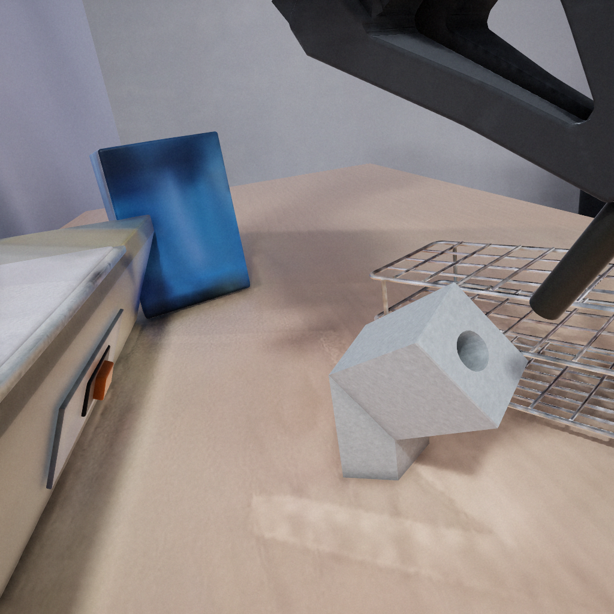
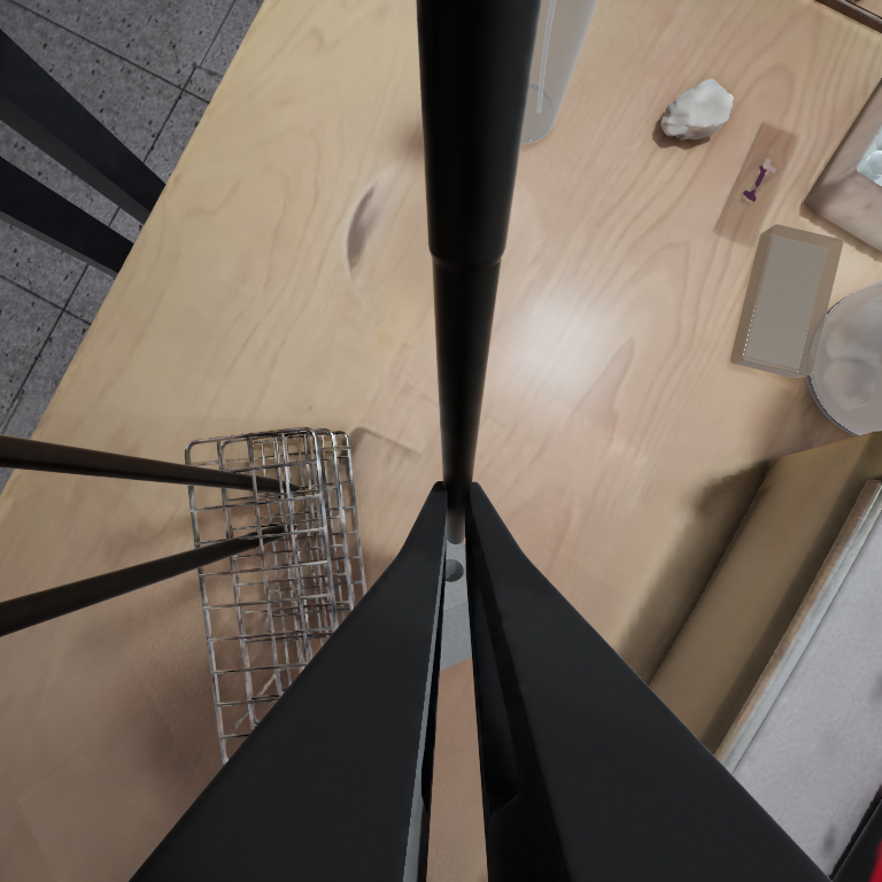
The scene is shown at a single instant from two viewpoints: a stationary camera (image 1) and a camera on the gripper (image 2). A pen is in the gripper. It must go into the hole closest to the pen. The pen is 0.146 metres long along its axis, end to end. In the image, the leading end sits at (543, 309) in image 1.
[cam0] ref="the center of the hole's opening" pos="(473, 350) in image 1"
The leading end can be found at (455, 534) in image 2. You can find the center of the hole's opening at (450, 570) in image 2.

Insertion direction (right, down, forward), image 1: [-0.45, 0.30, 0.84]
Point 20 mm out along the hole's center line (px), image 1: (532, 332)
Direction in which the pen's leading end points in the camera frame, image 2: [0.02, 0.54, 0.84]

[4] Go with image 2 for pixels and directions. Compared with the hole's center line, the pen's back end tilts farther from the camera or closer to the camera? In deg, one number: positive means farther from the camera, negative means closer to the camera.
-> -27

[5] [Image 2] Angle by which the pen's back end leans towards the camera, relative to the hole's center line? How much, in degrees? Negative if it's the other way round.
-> 27

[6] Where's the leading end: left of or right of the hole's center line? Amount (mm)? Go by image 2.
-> Right, 1.9 mm

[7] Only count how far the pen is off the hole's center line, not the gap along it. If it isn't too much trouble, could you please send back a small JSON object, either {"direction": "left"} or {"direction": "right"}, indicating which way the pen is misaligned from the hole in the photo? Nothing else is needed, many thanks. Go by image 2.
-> {"direction": "right"}
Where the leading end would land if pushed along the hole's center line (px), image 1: (461, 337)
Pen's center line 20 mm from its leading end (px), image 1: (597, 244)

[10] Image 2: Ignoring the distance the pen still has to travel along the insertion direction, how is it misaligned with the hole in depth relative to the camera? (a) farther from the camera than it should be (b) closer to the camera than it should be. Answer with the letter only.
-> b

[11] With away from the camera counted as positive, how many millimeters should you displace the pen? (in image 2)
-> 4.8 mm
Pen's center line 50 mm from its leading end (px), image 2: (458, 477)
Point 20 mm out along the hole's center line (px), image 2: (450, 538)
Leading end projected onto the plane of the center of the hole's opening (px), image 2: (454, 579)
